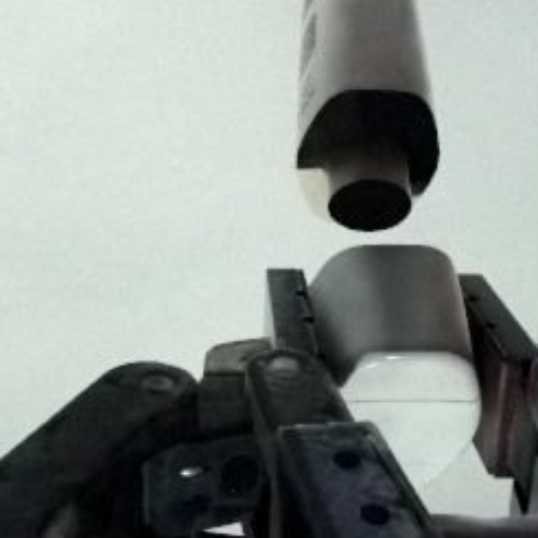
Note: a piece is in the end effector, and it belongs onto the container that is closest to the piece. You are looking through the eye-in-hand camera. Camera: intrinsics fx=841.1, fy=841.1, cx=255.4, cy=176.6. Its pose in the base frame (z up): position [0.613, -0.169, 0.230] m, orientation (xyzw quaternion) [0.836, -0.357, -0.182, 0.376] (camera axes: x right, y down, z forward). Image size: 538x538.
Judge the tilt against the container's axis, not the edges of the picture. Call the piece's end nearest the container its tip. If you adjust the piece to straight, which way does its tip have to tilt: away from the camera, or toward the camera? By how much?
Toward the camera, 5 degrees
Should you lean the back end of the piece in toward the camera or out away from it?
away
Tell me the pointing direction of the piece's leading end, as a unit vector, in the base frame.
[-0.11, -0.02, -0.99]
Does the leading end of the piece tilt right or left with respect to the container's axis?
Left
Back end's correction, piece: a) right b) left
b
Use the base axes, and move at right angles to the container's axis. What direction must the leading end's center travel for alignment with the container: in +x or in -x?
-x
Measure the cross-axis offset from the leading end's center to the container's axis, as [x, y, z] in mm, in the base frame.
[-1.6, -2.1, 0.0]
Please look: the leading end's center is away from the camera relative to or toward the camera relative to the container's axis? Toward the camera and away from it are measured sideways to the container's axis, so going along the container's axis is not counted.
Toward
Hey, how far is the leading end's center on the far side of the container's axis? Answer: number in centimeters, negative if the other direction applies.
-0.26
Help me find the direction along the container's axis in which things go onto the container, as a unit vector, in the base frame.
[0.00, 0.00, -1.00]
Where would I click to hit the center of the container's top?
[369, 207]
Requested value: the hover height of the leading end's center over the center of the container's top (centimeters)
3.06 cm
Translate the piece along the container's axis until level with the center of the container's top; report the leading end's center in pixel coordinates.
[368, 199]
